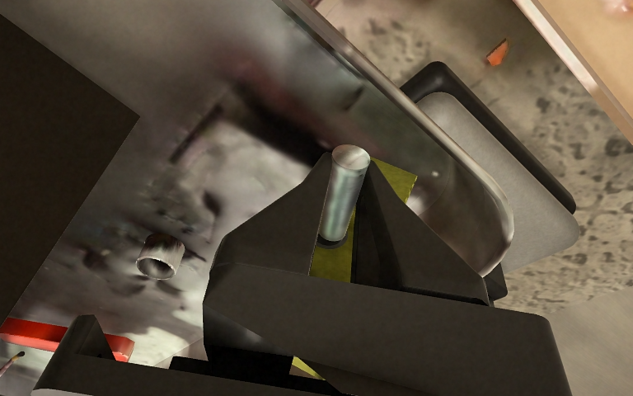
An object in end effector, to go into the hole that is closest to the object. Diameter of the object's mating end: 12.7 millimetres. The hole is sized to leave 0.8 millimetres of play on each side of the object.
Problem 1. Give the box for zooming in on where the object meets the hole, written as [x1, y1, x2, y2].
[260, 150, 390, 280]
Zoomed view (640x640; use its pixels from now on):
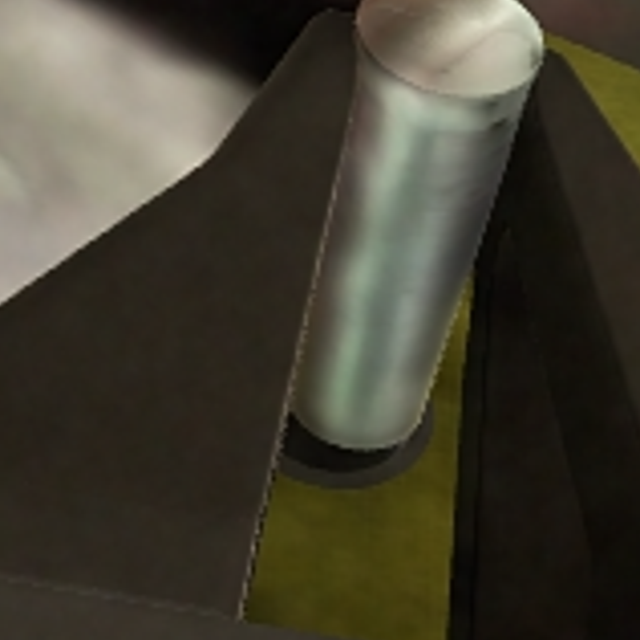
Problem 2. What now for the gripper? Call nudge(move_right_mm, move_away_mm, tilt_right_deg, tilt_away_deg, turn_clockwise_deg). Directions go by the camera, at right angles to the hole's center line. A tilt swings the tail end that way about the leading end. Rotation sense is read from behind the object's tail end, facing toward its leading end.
nudge(-1.7, 0.5, 0, -1, 0)
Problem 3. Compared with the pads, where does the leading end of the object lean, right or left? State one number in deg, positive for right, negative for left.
-1
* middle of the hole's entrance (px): (331, 404)
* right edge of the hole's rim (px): (412, 425)
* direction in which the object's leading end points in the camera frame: [-0.15, 0.70, 0.70]
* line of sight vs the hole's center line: 40°
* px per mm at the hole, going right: 11.7
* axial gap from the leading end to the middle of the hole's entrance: 2.0 mm
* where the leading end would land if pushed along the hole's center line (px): (349, 413)
